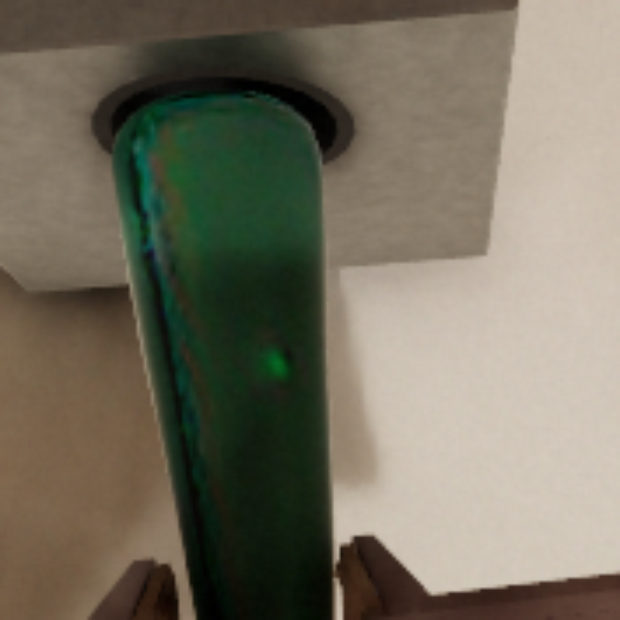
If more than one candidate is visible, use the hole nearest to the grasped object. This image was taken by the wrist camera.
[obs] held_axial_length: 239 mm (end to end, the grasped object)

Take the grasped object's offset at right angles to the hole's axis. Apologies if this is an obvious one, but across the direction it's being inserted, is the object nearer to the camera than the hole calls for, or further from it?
nearer
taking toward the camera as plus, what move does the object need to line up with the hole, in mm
-2.1 mm
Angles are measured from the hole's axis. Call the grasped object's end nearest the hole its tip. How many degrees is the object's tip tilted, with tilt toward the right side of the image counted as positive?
-3°
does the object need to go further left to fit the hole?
no
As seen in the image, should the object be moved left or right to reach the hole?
Right
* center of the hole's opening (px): (226, 132)
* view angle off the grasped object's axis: 61°
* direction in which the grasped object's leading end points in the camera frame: [-0.13, -0.98, 0.16]
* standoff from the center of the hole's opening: 0.4 mm
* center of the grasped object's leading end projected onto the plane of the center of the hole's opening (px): (213, 125)
